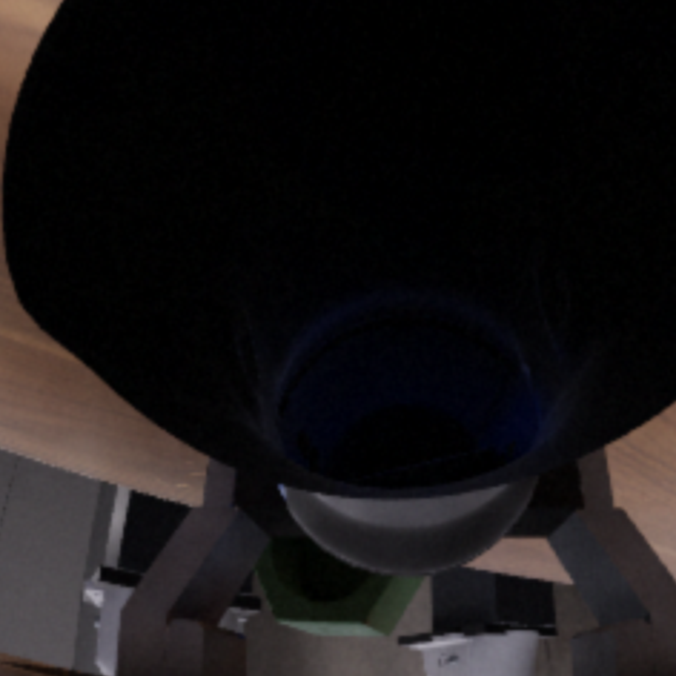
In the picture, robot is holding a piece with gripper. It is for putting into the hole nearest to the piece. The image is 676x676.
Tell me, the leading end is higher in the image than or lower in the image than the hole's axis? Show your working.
Leading end at (407, 496), hole at (323, 545)
Gap along the axis ≈ 52.5 mm
Pushed straight in, it lands at (436, 554)
Its miss has a component of 10.9 px toward the bottom of the picture
Scale that way ≈ 2.97 px/mm
Offset = 10.9 / 2.97 = 3.7 mm
Final answer: Lower
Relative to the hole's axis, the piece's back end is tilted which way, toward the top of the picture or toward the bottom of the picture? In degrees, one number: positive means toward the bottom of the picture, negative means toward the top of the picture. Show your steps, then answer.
Leading end at (407, 496)
50 mm back along its center line: (407, 447)
If it were straight, that would be at (348, 370)
The difference has a component of 73.0 px toward the bottom of the picture
At about 6.29 px/mm, that's 73.0 / 6.29 = 11.6 mm
Its back end leans asin(11.6 / 50) = 13° that way, so its leading end points toward the top of the picture
Final answer: +13
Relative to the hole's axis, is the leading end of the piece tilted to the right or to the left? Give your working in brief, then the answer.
Leading end at (407, 496)
50 mm back along its center line: (407, 447)
If it were straight, that would be at (348, 370)
The difference has a component of 60.8 px to the right
At about 7.1 px/mm, that's 60.8 / 7.1 = 8.6 mm
Its back end leans asin(8.6 / 50) = 10° that way, so its leading end points to the left
Final answer: Left
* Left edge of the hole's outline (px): (271, 545)
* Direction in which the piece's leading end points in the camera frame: [-0.05, 0.24, 0.97]
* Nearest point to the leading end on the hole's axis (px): (257, 486)
